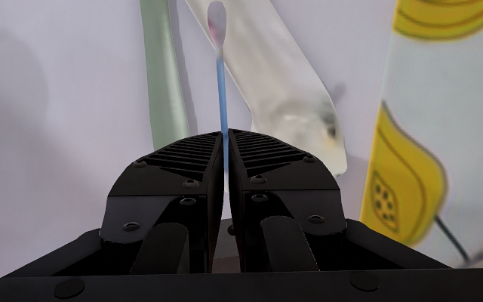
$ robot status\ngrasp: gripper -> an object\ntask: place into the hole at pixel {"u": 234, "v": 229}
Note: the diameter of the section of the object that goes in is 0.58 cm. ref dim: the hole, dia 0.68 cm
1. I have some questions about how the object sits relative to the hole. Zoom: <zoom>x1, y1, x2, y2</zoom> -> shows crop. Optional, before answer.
<zoom>160, 120, 300, 260</zoom>
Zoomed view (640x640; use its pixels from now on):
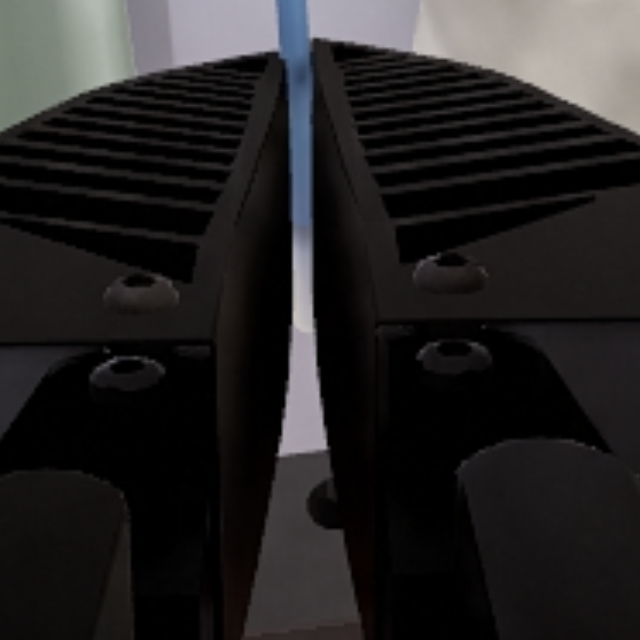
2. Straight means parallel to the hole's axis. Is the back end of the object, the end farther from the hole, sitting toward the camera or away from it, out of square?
Toward the camera
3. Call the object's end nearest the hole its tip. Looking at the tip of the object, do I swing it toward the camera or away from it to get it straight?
Toward
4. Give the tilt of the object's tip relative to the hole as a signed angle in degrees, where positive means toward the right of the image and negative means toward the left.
-4.9°
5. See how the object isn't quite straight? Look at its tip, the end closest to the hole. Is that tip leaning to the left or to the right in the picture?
Left
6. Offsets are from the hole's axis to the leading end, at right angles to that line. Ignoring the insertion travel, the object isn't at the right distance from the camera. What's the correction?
Bring it closer to the camera.
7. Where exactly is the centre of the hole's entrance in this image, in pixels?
[341, 501]
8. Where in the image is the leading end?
[313, 324]
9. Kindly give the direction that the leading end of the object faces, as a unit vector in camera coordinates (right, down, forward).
[0.03, 0.75, 0.66]
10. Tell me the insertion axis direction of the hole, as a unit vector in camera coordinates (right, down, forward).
[0.12, 0.79, 0.60]
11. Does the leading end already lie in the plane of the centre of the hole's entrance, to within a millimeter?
no
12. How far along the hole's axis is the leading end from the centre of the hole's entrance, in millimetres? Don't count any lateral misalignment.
16.5 mm
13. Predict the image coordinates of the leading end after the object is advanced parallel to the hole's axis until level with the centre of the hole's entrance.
[337, 443]
